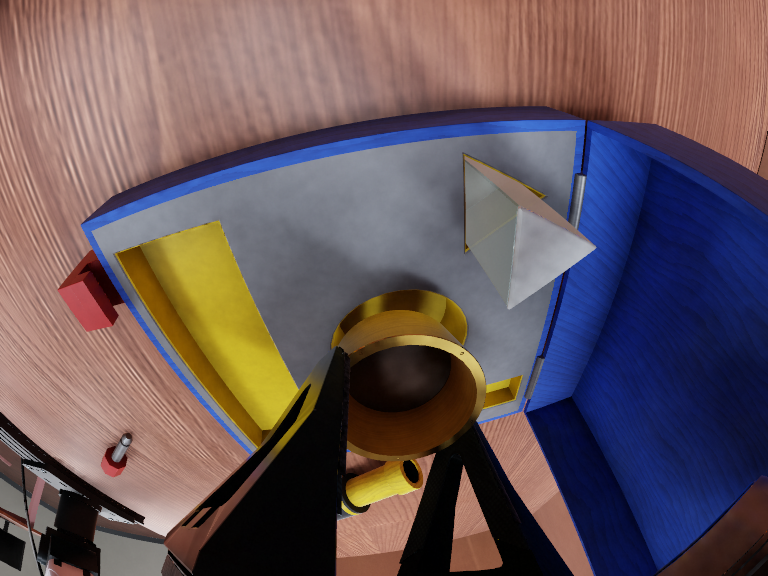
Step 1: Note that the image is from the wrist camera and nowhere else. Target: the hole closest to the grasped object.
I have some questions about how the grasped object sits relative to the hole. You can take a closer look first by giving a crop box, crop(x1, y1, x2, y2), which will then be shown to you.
crop(240, 200, 480, 440)
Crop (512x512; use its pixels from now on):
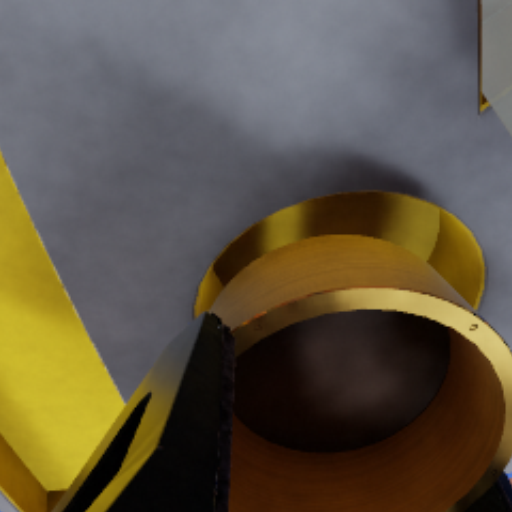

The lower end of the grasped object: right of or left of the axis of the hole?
left

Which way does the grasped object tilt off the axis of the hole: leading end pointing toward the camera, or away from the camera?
away

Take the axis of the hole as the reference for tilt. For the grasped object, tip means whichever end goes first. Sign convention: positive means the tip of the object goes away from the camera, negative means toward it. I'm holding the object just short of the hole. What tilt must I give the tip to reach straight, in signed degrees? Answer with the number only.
-16
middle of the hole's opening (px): x=343, y=310
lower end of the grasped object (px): x=333, y=353
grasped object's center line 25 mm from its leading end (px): x=352, y=439
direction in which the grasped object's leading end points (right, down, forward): [-0.09, -0.36, 0.93]
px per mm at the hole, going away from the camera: 3.3
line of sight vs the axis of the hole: 49°
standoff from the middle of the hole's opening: 1.01 cm
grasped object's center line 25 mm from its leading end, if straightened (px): x=358, y=465
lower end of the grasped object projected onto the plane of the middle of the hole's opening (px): x=324, y=314
